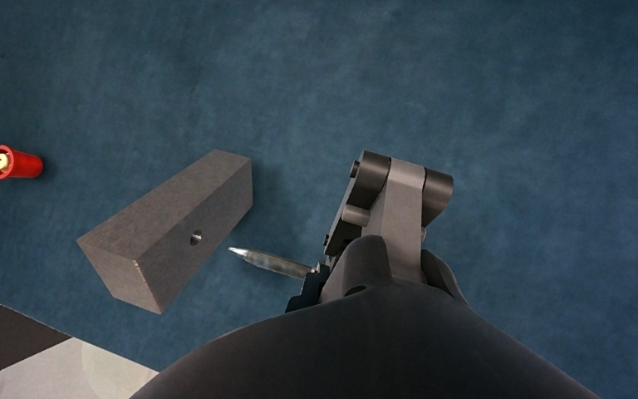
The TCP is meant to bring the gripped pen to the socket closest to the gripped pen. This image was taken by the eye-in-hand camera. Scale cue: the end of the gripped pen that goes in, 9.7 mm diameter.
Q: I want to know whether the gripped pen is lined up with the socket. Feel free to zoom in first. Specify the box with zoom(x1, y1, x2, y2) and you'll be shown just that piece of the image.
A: zoom(160, 190, 280, 310)
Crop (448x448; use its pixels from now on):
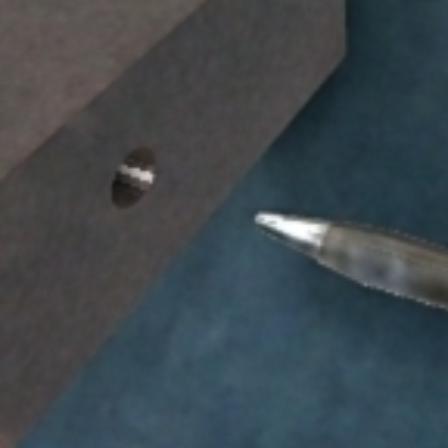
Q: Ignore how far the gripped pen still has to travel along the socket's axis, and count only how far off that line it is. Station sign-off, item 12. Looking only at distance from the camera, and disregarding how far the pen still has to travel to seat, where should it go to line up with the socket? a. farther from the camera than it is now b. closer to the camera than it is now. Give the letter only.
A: b
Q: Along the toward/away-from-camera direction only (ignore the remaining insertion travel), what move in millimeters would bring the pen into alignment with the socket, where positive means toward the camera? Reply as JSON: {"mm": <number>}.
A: {"mm": 9}
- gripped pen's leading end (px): (257, 219)
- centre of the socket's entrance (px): (133, 177)
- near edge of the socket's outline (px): (116, 172)
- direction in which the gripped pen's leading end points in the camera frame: [-0.96, -0.29, 0.03]
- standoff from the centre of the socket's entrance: 19 mm
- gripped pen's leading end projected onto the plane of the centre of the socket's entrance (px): (160, 188)
